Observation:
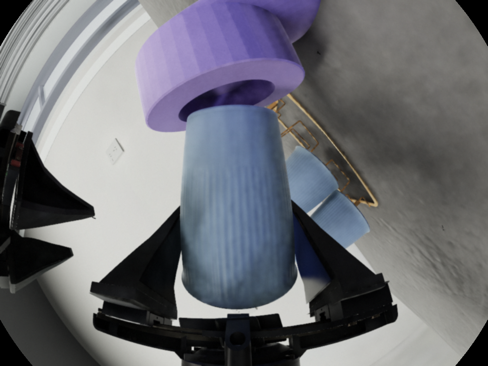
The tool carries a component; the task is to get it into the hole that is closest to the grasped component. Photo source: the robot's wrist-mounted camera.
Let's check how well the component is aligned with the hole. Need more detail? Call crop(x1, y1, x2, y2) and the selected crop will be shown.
crop(120, 30, 410, 320)
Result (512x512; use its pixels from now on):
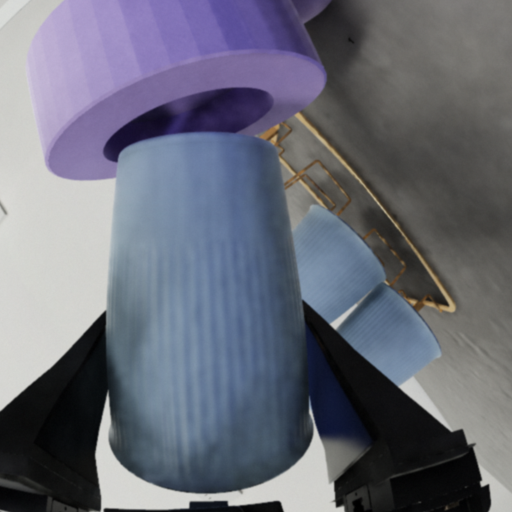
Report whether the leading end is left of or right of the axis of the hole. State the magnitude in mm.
right, 0.3 mm
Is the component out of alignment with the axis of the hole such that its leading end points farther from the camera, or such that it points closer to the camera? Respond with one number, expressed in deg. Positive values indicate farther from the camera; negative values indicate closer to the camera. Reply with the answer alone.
0
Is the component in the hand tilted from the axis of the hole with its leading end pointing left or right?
right
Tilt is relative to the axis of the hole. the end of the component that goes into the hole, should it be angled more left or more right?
left
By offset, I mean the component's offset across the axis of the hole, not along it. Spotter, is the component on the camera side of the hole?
No
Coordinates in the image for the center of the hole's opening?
[189, 129]
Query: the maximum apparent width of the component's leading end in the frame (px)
159 px
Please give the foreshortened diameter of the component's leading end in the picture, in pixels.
36 px
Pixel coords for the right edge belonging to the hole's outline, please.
[272, 105]
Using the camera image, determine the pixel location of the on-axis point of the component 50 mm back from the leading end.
[203, 288]
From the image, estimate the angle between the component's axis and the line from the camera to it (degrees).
77°
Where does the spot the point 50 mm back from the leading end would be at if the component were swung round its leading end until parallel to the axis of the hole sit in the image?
[240, 282]
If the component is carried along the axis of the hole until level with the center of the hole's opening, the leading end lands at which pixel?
[191, 132]
